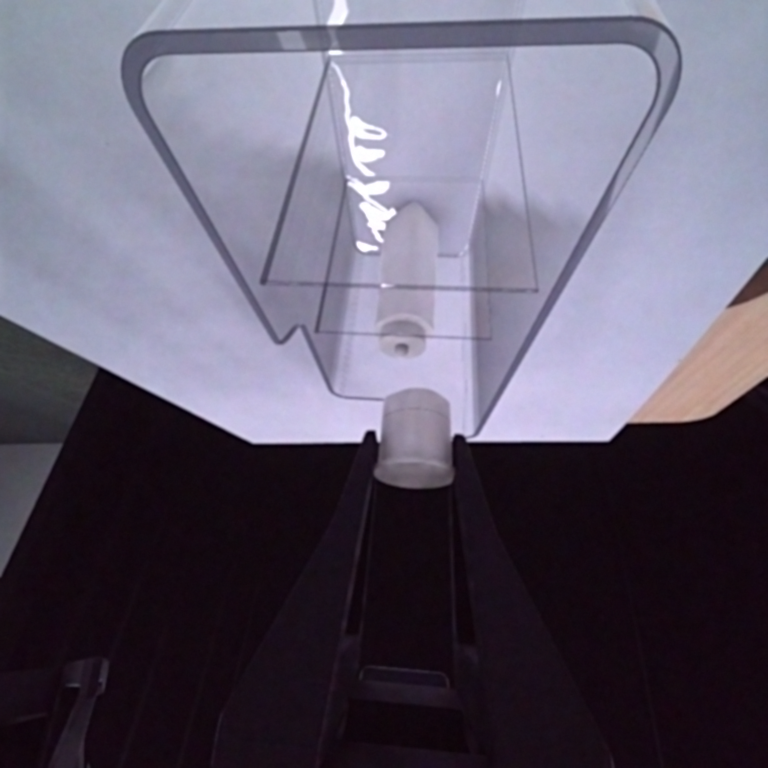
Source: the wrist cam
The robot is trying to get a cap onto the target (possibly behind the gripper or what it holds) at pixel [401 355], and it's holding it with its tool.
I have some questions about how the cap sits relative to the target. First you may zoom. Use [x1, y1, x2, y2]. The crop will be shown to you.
[320, 300, 500, 480]
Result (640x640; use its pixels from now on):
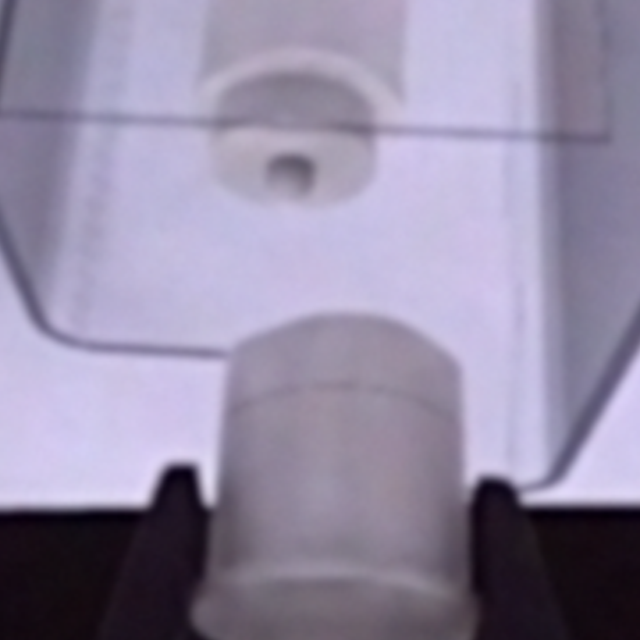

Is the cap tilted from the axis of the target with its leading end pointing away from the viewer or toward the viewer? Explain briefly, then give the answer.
Leading end at [343, 374]
20 mm back along its center line: [337, 562]
If it were straight, that would be at [333, 568]
The difference has a component of 5.9 px toward the viewer
At about 2.66 px/mm, that's 5.9 / 2.66 = 2.2 mm
Its tail end leans asin(2.2 / 20) = 6° that way, so its leading end points away from the viewer
Answer: Away

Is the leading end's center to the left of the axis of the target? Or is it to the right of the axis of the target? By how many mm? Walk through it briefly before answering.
Leading end at [343, 374], target at [289, 196]
Gap along the axis ≈ 21.6 mm
Pushed straight on, it lands at [351, 190]
Its miss has a component of 61.9 px to the right
Scale that way ≈ 9.16 px/mm
Offset = 61.9 / 9.16 = 6.8 mm
Answer: Right, 6.8 mm

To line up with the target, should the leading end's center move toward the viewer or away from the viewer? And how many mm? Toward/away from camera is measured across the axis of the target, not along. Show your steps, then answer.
Leading end at [343, 374], target at [289, 196]
Gap along the axis ≈ 21.6 mm
Pushed straight on, it lands at [351, 190]
Its miss has a component of 9.4 px toward the viewer
Scale that way ≈ 4.62 px/mm
Offset = 9.4 / 4.62 = 2.0 mm
Answer: Away, 2.0 mm
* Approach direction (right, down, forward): [0.08, -0.90, 0.43]
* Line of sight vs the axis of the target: 60°
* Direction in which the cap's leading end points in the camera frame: [0.07, -0.85, 0.53]
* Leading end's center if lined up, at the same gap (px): [276, 377]
